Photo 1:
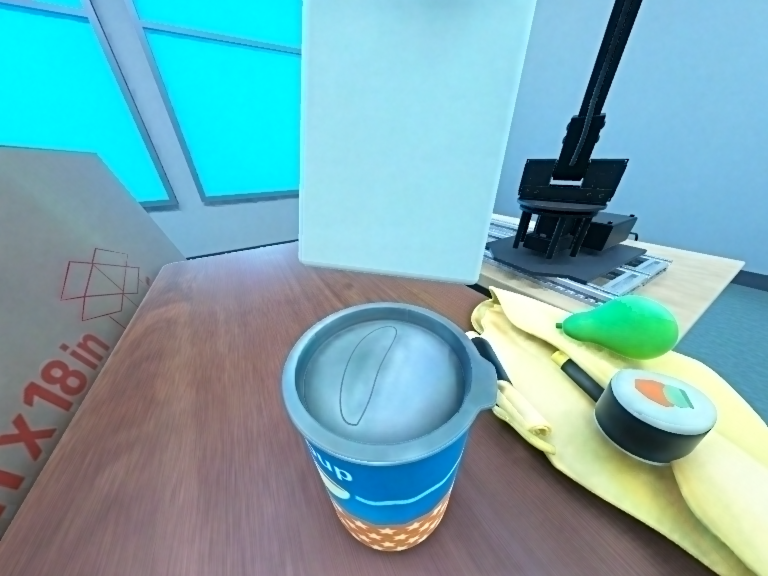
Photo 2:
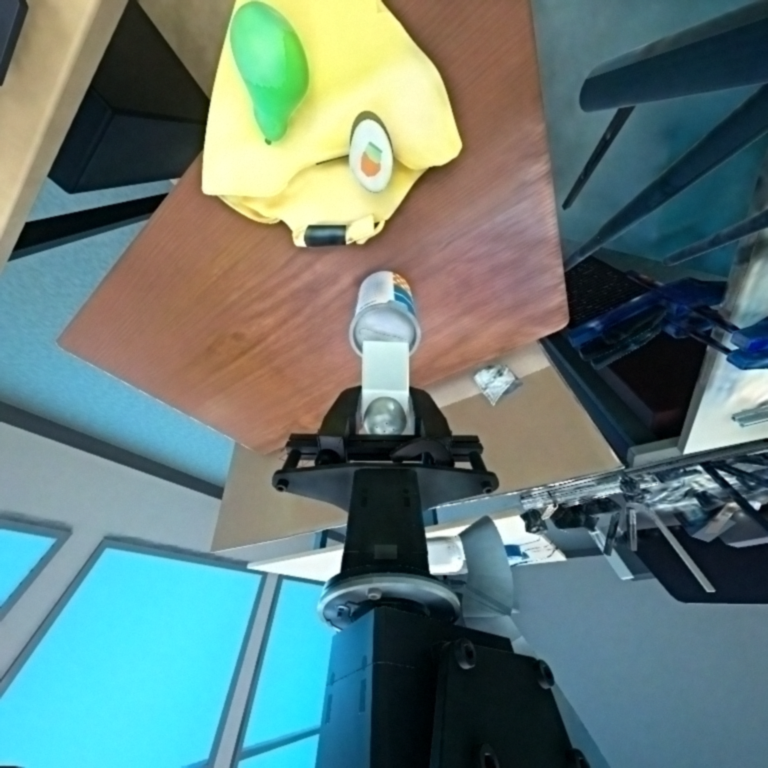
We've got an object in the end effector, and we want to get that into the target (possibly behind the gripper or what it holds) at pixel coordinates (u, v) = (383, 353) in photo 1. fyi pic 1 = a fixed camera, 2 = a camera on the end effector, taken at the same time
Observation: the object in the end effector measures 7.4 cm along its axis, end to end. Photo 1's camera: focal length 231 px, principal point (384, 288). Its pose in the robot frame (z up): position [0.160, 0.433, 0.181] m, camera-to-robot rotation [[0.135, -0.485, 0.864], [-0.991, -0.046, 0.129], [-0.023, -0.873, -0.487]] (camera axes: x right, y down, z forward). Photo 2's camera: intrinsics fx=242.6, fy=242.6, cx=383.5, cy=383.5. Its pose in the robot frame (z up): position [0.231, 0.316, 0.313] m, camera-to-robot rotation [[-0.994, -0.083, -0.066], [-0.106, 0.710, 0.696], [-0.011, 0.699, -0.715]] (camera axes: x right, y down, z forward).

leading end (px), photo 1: (390, 248)
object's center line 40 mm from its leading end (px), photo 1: (415, 36)
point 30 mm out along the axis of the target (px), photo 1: (380, 275)
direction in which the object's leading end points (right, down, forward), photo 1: [-0.09, 0.86, 0.49]
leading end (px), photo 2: (384, 361)
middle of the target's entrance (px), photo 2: (384, 337)
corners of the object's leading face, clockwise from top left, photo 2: (363, 339), (408, 341), (404, 380), (363, 378)
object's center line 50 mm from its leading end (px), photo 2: (384, 403)
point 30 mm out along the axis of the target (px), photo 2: (384, 357)
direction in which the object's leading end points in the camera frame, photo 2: [0.00, -0.61, 0.79]
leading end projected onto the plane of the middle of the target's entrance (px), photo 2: (385, 334)
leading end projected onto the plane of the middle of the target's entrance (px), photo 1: (391, 354)
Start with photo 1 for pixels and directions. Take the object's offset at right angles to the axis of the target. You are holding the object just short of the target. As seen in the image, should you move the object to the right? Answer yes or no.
No
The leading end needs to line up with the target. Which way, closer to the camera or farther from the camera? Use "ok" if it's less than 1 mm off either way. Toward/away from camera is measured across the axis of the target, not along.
ok
